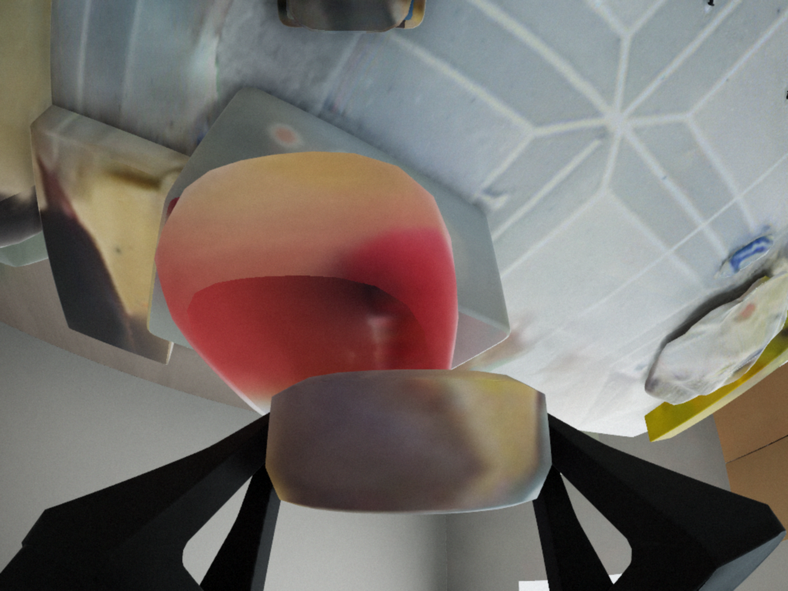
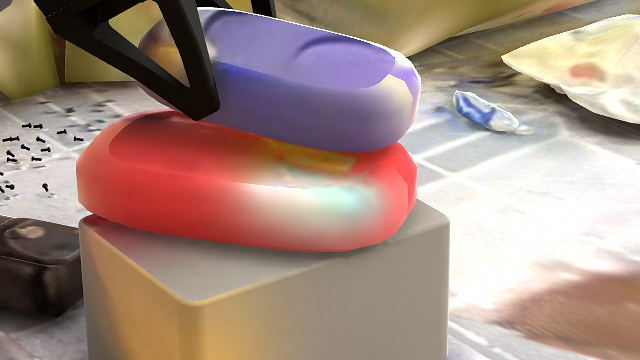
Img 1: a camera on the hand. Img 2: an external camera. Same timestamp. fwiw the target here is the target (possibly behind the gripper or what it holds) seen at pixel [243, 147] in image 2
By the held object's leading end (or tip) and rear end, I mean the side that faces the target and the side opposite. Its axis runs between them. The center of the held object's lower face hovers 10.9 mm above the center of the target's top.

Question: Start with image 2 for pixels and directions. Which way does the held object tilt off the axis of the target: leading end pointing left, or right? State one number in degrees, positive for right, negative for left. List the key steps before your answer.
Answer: Leading end at (273, 104)
20 mm back along its center line: (277, 64)
If it were straight, that would be at (272, 63)
The difference has a component of 5.0 px right
At about 2.19 px/mm, that's 5.0 / 2.19 = 2.3 mm
Its rear end leans asin(2.3 / 20) = 7° that way, so its leading end points left
So: -7

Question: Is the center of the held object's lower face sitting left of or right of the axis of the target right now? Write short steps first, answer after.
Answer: Leading end at (273, 104), target at (243, 147)
Gap along the axis ≈ 10.9 mm
Pushed straight on, it lands at (273, 125)
Its miss has a component of 31.0 px right
Scale that way ≈ 2.18 px/mm
Offset = 31.0 / 2.18 = 14.2 mm
So: right

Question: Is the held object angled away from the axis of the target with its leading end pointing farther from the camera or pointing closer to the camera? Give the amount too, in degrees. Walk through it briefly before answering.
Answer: Leading end at (273, 104)
20 mm back along its center line: (277, 64)
If it were straight, that would be at (272, 63)
The difference has a component of 0.9 px closer to the camera
At about 0.8 px/mm, that's 0.9 / 0.8 = 1.1 mm
Its rear end leans asin(1.1 / 20) = 3° that way, so its leading end points farther from the camera
So: farther, 3 deg

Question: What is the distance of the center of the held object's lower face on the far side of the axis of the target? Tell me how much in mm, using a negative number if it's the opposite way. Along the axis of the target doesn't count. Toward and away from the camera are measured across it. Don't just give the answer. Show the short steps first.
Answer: Image 2: leading end at (273, 104), target at (243, 147)
Image 1: leading end at (405, 421), target at (326, 387)
Let g be the gap along the axis, d the offset away from image 2's camera, and s the offset to the right in image 2
s ≈ 14.2 mm
In image 2 it looks 19.7 mm out along the axis: 0.91 g + 0.41 d = 19.7
In image 1 it looks 27.8 mm across the axis (right is positive): 0.83 d + 0.56 s = 27.8
Solving: g = 10.9 mm, d = 23.9 mm
So: 23.9

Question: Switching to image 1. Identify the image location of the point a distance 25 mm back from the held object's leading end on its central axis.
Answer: (405, 494)

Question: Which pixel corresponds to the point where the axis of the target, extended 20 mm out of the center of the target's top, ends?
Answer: (321, 442)

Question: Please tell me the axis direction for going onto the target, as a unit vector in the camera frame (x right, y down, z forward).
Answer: [0.00, -0.81, 0.59]

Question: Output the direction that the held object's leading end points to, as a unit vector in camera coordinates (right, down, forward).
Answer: [0.01, -0.87, 0.48]

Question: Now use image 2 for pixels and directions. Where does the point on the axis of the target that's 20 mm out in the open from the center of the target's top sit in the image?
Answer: (242, 106)

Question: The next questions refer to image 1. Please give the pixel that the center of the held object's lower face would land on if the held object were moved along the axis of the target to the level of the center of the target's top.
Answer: (405, 392)

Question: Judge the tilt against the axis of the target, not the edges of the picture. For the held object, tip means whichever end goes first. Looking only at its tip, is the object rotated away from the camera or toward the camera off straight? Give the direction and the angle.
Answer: Toward the camera, 7°
